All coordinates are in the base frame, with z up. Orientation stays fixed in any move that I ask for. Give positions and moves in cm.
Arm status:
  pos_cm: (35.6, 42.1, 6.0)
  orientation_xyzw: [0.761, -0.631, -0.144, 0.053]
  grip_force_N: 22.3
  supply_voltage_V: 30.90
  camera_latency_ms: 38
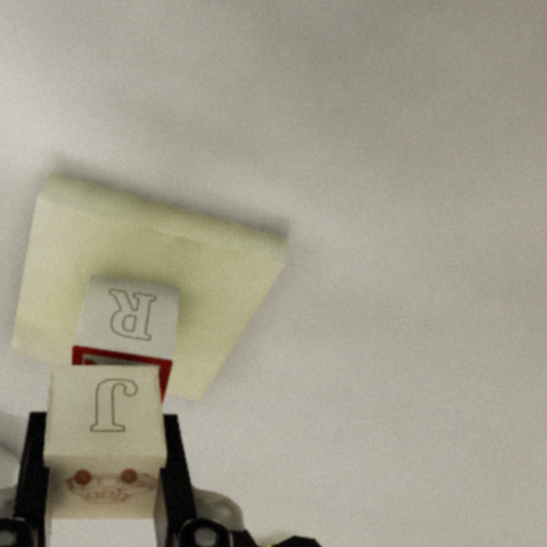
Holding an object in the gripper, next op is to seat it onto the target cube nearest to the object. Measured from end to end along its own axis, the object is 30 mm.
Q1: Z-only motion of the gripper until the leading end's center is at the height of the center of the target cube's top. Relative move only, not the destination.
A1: (0.0, 0.0, -0.6)

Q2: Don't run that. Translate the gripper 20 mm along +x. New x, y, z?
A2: (37.6, 42.1, 6.0)
